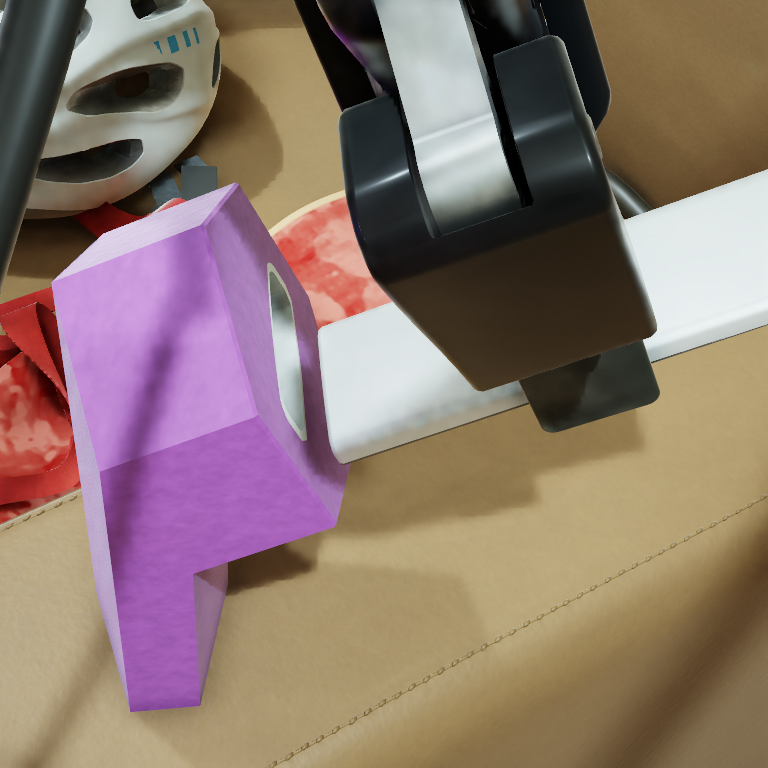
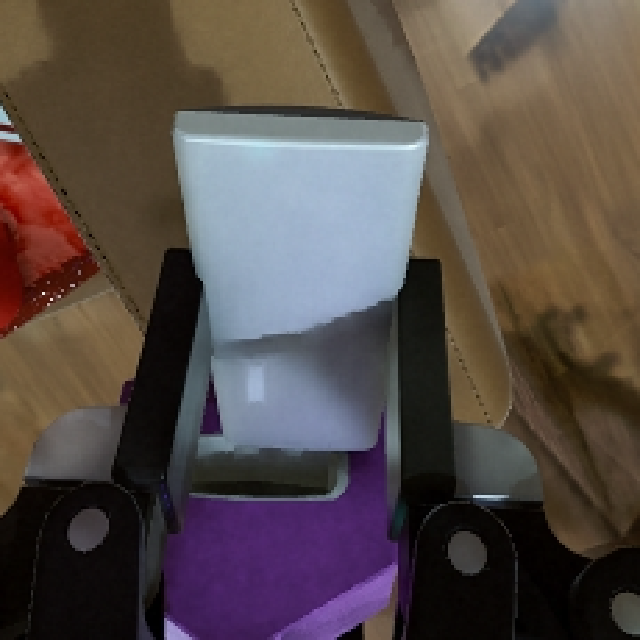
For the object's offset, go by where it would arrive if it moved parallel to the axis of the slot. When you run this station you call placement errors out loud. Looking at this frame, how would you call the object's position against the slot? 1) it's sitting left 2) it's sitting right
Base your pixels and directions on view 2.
2
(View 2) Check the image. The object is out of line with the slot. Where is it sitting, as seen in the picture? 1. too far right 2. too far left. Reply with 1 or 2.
1
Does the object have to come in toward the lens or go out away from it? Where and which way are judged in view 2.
in
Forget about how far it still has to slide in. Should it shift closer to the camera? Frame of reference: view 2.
Yes
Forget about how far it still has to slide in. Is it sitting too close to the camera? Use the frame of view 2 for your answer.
No
